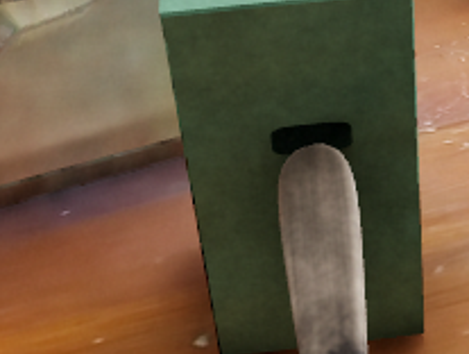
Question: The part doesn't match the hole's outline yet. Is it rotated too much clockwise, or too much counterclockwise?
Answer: It's rotated too much counterclockwise.
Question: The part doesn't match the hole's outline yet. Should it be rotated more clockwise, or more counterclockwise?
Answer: It should be rotated more clockwise.
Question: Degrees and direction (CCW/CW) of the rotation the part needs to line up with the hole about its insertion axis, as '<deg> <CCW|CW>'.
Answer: 10.2 CW
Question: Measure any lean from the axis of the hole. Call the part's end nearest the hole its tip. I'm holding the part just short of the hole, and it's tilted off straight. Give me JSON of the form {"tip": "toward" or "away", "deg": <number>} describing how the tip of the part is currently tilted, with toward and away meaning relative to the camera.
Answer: {"tip": "toward", "deg": 8.4}
